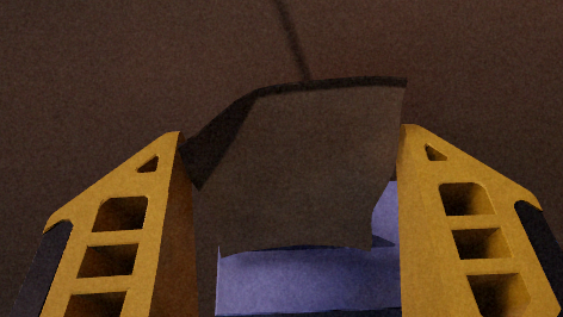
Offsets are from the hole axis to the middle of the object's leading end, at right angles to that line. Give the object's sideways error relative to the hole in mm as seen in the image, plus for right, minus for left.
-9.8 mm
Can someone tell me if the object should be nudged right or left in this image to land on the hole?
It should be nudged right.
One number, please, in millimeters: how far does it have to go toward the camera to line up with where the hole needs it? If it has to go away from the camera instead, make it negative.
-6.9 mm
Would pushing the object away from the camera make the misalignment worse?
No
